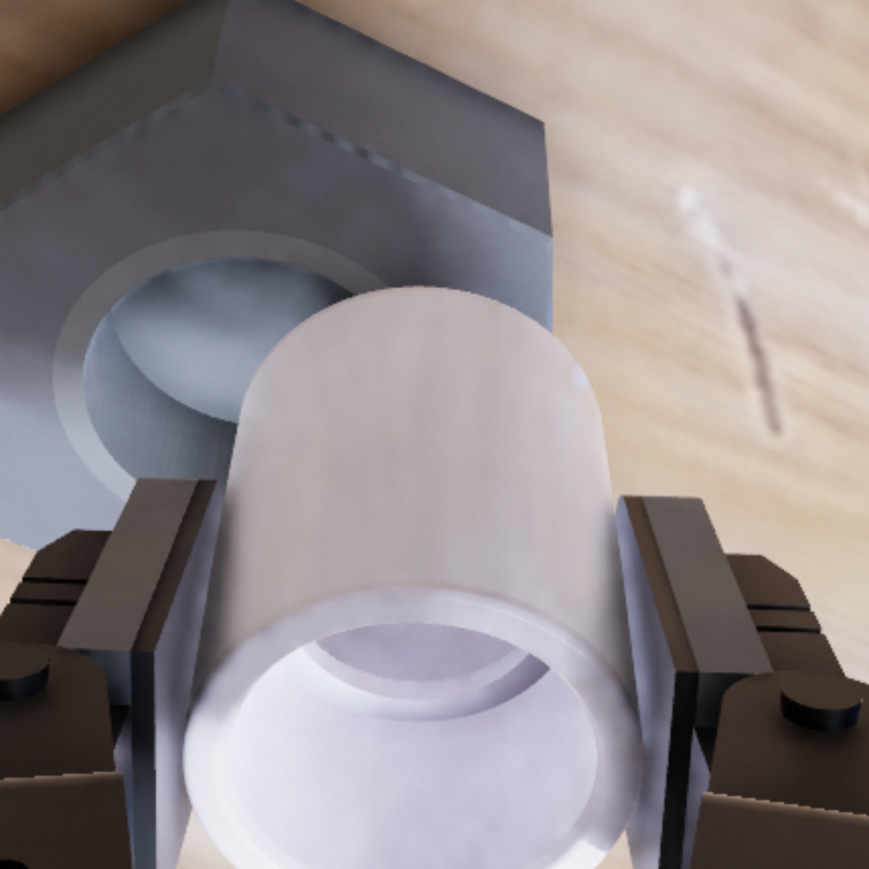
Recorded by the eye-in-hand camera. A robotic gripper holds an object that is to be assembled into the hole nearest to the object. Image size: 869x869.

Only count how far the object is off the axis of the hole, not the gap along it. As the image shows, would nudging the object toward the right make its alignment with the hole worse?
Yes
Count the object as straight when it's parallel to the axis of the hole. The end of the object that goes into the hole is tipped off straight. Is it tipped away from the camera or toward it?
away
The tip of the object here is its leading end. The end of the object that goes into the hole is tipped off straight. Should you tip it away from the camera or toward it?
toward
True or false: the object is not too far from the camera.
True
